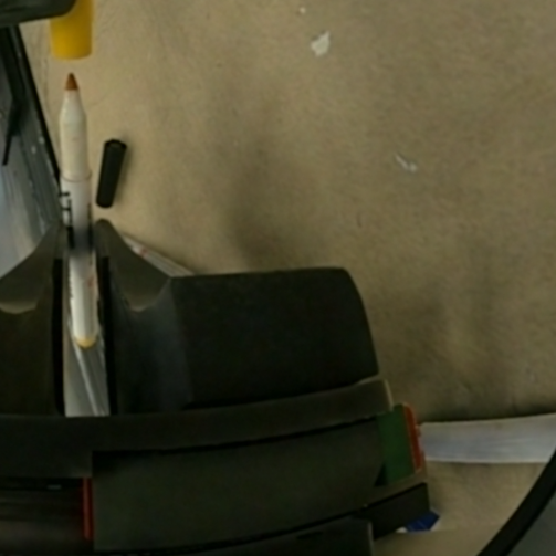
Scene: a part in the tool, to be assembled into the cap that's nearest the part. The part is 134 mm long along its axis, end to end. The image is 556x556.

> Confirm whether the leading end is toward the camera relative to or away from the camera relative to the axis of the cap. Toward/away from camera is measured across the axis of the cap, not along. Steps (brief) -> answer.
Leading end at [71, 72], cap at [72, 52]
Gap along the axis ≈ 4.9 mm
Pushed straight in, it lands at [70, 55]
Its miss has a component of 3.0 px toward the camera
Scale that way ≈ 1.31 px/mm
Offset = 3.0 / 1.31 = 2.3 mm
=> toward
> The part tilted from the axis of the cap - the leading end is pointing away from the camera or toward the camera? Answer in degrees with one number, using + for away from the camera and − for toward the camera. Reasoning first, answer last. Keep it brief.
Leading end at [71, 72]
50 mm back along its center line: [78, 211]
If it were straight, that would be at [79, 212]
The difference has a component of 1.1 px away from the camera
At about 1.99 px/mm, that's 1.1 / 1.99 = 0.6 mm
Its tail end leans asin(0.6 / 50) = 1° that way, so its leading end points toward the camera
=> -1
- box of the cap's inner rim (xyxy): [55, 46, 89, 59]
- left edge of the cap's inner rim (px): [54, 53]
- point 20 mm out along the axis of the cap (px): [75, 117]
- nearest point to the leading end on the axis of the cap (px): [73, 69]
